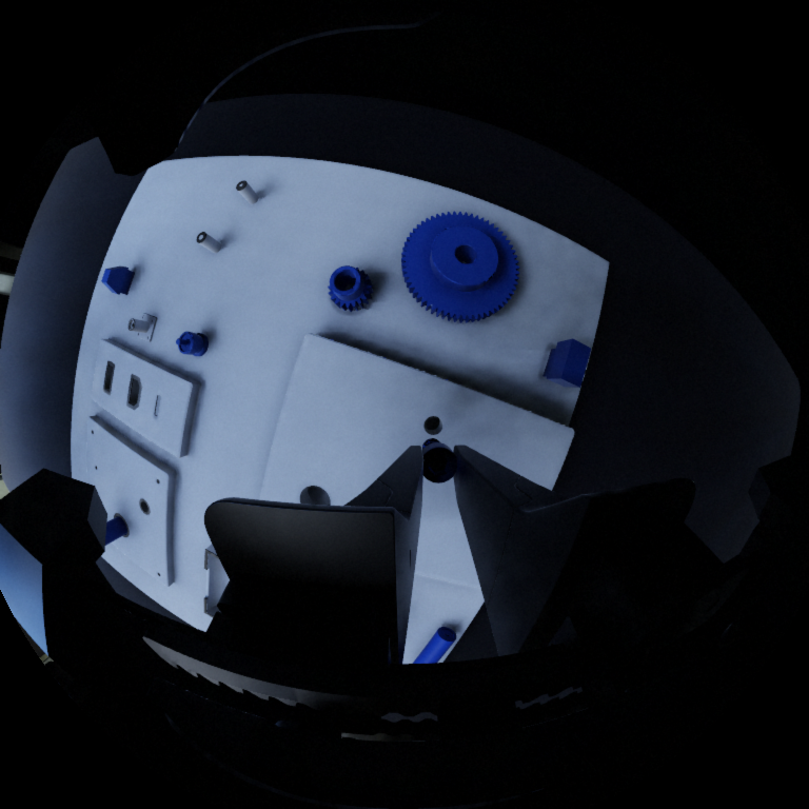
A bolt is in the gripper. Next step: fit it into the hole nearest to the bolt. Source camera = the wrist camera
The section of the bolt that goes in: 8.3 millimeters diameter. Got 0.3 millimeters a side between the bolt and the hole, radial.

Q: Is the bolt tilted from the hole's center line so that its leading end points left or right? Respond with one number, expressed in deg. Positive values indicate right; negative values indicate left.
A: -1
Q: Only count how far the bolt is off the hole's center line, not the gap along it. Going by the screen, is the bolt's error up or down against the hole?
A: The error is down on the screen.
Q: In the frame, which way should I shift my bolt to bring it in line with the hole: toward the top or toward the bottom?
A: top
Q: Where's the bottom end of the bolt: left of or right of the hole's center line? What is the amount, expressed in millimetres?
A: 2.1 mm left
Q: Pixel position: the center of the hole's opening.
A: (433, 425)
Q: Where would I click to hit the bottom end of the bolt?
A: (431, 447)
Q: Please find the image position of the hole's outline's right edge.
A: (442, 425)
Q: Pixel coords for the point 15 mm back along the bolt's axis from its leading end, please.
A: (435, 455)
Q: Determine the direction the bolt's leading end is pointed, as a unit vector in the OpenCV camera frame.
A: [0.00, -0.08, 1.00]
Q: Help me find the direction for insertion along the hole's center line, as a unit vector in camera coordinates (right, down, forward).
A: [0.01, -0.08, 1.00]
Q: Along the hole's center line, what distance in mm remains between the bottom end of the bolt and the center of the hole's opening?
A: Hard to tell from nearly end-on: about 8 to 24 mm. A side view would help.
